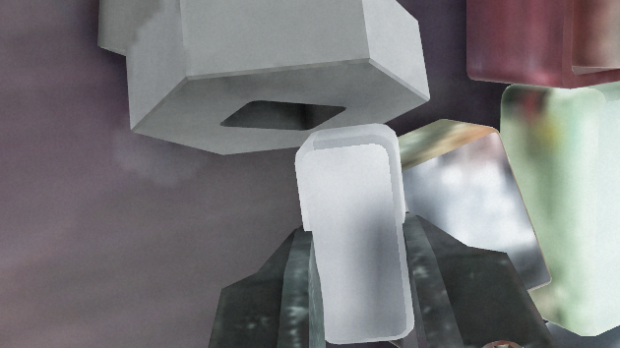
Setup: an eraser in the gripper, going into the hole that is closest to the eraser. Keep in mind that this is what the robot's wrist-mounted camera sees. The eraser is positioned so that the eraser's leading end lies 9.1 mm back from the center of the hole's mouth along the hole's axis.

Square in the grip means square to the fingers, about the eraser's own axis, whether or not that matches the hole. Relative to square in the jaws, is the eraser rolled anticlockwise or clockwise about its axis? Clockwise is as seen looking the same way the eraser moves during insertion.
Anticlockwise

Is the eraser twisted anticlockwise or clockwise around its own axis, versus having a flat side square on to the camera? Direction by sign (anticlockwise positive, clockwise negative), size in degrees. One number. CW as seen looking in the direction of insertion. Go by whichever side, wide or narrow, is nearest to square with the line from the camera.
7

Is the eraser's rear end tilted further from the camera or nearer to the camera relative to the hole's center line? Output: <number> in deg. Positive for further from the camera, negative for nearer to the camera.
26

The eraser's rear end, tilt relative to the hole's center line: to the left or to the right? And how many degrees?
1° right

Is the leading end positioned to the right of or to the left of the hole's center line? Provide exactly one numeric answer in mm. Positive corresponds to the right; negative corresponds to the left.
12.2

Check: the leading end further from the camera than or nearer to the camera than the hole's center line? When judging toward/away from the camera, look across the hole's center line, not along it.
Nearer

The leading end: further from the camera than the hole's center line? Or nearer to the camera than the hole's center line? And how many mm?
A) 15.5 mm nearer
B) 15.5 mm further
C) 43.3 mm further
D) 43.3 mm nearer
A

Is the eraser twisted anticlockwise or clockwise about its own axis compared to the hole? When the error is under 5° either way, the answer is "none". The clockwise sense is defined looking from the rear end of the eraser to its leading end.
Anticlockwise
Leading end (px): (345, 131)
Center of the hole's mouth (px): (283, 116)
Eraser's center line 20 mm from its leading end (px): (358, 229)
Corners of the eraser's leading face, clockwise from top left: (308, 128), (391, 120), (388, 133), (296, 143)
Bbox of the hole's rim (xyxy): [216, 99, 350, 130]
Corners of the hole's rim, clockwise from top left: (216, 126), (252, 99), (350, 107), (308, 130)
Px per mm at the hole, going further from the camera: 1.4
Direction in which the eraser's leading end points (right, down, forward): [-0.13, -0.96, -0.24]
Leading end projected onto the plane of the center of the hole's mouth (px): (339, 86)
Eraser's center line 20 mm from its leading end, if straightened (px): (359, 235)
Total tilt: 26°
